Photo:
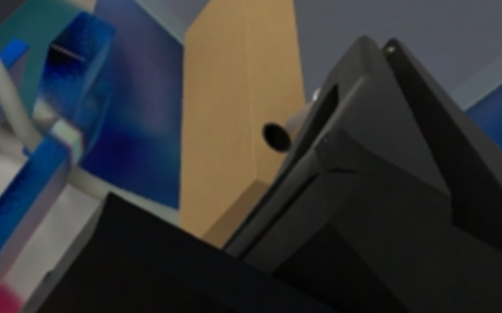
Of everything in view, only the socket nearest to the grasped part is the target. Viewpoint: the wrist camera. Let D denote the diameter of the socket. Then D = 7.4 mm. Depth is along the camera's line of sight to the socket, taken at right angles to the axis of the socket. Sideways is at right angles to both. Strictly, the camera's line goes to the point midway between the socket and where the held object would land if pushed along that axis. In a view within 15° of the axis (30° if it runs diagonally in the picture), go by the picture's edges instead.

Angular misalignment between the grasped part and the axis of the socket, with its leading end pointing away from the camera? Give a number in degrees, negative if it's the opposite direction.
+12.2
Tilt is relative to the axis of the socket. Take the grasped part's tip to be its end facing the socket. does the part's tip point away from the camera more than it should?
yes
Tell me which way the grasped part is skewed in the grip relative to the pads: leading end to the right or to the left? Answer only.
left
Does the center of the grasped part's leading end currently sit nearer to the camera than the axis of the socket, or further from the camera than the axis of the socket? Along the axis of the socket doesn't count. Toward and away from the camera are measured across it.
further
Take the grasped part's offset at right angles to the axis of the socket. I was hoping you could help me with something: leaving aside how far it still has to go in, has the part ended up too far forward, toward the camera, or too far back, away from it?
back
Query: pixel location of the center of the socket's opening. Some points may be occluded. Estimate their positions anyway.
[277, 137]
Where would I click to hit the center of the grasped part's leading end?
[288, 127]
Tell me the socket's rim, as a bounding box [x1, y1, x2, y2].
[264, 125, 288, 150]
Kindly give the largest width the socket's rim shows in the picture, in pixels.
29 px
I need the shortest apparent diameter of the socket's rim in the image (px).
19 px
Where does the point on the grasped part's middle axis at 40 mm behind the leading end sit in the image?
[376, 61]
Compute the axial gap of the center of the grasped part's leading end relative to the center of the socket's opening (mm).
2 mm
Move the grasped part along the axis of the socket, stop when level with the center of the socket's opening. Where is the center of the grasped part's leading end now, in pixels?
[283, 132]
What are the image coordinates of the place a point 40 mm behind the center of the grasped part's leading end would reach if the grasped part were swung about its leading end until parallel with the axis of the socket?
[378, 29]
